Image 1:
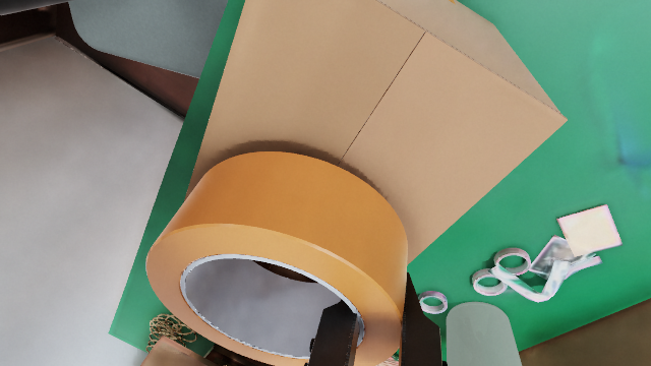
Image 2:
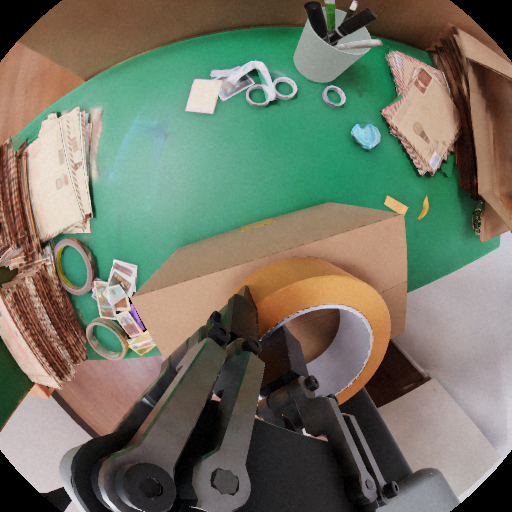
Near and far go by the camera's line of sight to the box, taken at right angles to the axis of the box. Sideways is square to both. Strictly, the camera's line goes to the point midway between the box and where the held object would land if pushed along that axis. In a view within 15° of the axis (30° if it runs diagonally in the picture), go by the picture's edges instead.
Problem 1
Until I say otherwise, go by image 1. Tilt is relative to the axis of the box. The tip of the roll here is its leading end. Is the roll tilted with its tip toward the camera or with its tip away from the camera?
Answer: It's tilted 5° with its tip toward the camera.
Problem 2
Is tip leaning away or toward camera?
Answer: toward
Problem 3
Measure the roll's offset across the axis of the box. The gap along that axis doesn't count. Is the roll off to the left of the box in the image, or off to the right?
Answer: It's off to the right.
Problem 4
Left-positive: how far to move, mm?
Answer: 2.3 mm
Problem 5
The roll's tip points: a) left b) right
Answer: a
